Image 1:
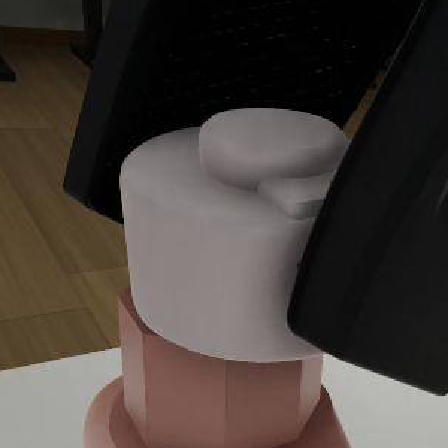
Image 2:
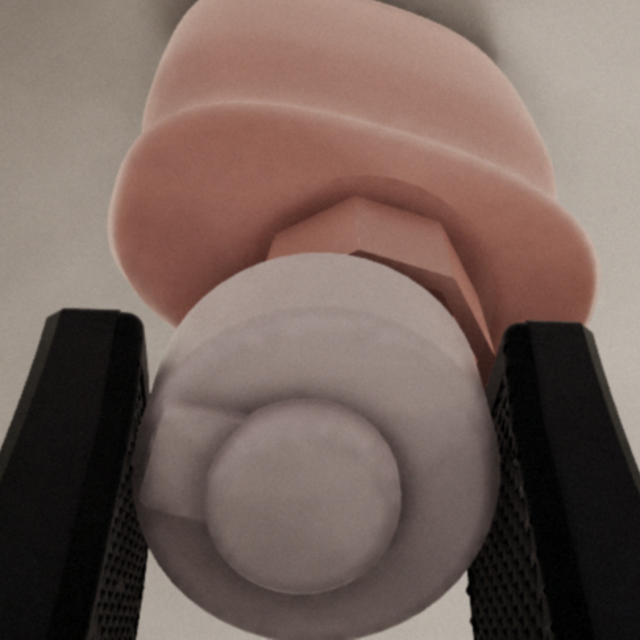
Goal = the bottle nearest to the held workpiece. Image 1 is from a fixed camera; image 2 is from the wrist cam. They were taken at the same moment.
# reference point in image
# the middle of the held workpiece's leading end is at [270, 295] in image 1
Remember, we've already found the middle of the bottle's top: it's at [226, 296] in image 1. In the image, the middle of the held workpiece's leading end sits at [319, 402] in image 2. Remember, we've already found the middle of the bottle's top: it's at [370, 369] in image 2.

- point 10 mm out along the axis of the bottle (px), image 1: [227, 206]
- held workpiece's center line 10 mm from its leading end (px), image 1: [271, 207]
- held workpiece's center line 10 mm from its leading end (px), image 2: [318, 458]
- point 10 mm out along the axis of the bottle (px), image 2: [374, 429]
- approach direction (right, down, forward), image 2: [-0.08, -0.32, 0.94]
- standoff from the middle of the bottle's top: 1 mm
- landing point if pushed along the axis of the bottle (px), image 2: [319, 396]
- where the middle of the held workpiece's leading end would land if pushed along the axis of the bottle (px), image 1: [270, 303]
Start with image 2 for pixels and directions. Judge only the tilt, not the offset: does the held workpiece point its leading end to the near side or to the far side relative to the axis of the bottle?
far side
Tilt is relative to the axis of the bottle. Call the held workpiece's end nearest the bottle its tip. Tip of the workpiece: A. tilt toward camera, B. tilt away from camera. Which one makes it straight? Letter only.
A
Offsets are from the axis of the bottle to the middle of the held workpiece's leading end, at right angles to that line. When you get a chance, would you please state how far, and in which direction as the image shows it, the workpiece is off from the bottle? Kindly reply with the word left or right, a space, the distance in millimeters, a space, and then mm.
left 4 mm
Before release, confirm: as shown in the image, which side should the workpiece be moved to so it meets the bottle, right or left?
Right
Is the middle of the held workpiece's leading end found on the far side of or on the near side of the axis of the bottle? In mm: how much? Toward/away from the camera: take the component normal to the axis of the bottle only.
2 mm to the far side
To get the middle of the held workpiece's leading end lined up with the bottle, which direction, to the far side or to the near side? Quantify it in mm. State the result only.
2 mm to the near side
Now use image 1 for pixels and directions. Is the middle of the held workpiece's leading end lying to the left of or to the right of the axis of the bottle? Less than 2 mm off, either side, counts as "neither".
right
